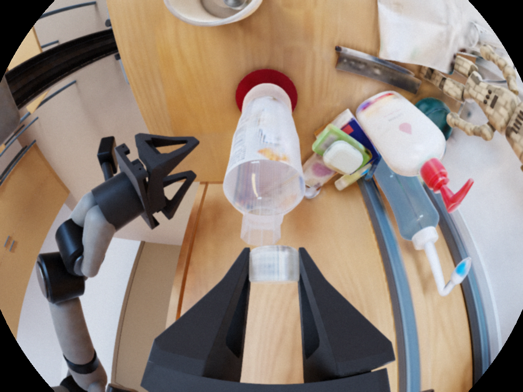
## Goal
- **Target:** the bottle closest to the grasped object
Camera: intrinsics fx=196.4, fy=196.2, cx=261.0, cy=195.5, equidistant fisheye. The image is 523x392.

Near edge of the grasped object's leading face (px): (275, 244)
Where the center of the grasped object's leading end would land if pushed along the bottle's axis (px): (274, 241)
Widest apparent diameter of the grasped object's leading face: 46 px
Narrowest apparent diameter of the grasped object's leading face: 11 px
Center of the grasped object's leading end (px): (274, 250)
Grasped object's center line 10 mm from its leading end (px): (274, 267)
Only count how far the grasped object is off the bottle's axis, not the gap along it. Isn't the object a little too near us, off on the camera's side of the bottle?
No
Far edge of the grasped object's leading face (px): (273, 255)
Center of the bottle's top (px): (260, 238)
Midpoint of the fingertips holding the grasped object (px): (274, 254)
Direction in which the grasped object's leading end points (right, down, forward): [0.01, -0.87, 0.50]
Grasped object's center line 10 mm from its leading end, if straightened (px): (274, 266)
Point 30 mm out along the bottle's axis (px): (258, 287)
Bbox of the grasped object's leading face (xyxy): [251, 244, 296, 255]
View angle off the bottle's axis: 62°
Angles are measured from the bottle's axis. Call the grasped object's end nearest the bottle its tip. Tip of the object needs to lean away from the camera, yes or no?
Yes
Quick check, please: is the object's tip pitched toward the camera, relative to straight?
Yes
